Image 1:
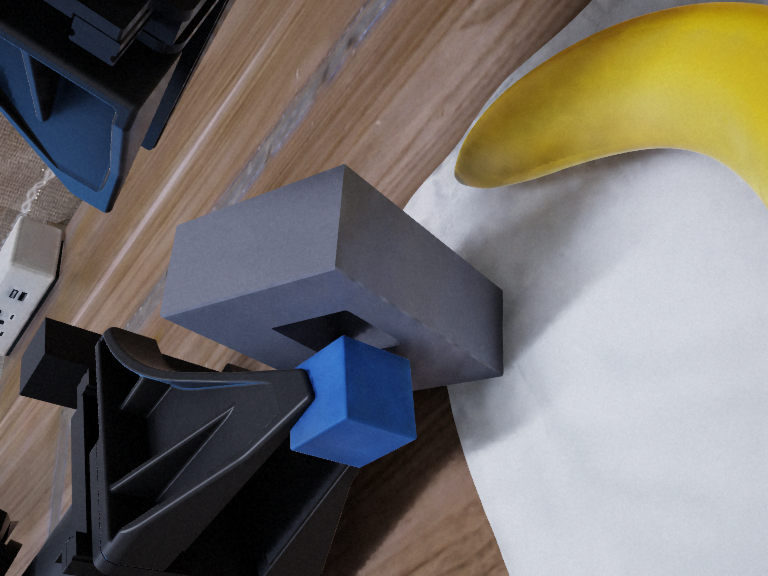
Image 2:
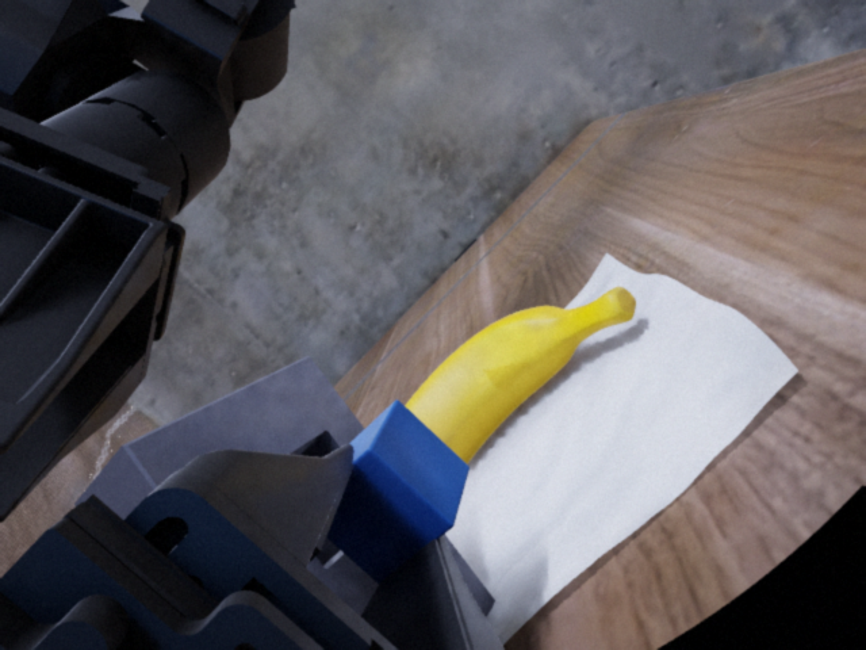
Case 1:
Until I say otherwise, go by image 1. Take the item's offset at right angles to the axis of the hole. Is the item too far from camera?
Yes

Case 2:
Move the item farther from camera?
No

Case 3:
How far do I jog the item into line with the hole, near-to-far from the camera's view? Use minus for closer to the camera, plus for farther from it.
-8.2 mm

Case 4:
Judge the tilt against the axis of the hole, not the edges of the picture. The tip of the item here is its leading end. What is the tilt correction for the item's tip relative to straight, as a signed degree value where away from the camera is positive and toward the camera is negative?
-9°

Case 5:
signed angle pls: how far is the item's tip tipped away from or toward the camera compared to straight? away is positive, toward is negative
+9°

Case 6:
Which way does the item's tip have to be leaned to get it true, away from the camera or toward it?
Toward

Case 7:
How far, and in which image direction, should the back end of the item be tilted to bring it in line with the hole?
6° to the left

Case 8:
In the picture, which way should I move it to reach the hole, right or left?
left

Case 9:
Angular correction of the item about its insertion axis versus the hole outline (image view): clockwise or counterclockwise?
clockwise
